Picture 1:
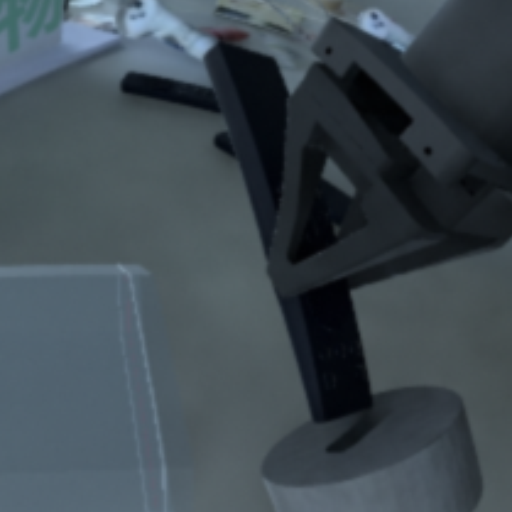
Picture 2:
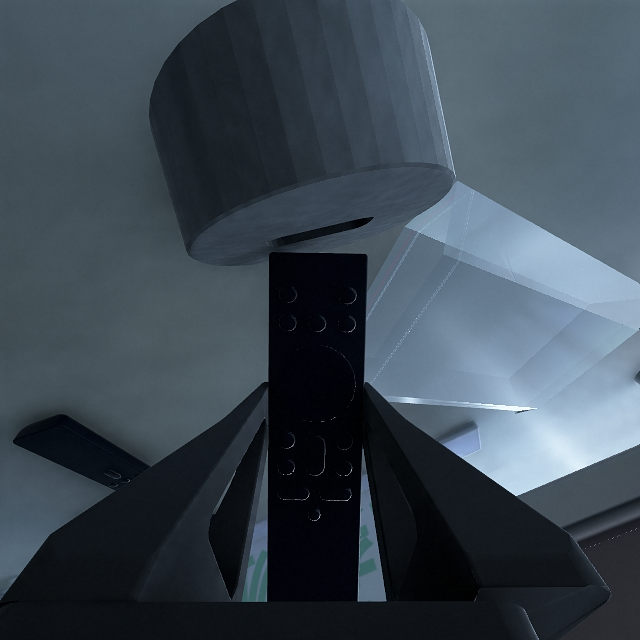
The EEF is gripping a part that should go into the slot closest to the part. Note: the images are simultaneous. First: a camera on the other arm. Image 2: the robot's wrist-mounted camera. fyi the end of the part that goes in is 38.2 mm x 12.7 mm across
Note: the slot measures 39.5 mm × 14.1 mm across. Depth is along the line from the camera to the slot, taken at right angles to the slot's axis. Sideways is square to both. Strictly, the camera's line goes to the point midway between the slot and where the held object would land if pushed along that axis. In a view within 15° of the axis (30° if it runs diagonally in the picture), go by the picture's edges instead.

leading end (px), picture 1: [343, 415]
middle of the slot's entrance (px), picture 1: [359, 430]
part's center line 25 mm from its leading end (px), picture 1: [331, 357]
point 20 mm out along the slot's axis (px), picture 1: [343, 386]
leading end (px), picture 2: [318, 254]
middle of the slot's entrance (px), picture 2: [319, 232]
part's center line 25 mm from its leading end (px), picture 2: [317, 316]
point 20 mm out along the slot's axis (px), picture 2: [333, 285]
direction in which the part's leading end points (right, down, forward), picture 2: [0.02, -1.00, -0.08]
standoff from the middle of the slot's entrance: 6 mm
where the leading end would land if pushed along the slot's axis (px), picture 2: [314, 238]
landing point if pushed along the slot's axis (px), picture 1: [348, 429]
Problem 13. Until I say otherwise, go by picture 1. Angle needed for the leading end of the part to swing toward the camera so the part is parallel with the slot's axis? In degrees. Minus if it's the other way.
-12
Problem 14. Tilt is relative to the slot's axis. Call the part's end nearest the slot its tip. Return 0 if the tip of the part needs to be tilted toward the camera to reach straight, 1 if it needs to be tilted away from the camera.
1
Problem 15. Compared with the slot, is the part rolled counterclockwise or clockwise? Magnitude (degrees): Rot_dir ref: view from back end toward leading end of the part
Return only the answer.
counterclockwise, 6°
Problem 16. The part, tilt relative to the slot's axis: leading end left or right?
left
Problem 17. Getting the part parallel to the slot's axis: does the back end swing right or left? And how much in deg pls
left, 10°
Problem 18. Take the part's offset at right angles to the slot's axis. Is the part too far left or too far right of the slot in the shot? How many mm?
Left, 5 mm
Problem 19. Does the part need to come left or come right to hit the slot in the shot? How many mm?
Right, 5 mm
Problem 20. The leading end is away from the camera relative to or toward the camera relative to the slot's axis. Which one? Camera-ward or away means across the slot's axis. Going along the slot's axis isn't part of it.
away
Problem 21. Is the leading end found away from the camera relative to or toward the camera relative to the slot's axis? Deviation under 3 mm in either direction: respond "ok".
away
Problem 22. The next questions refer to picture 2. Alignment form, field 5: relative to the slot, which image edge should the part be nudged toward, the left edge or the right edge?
Right edge
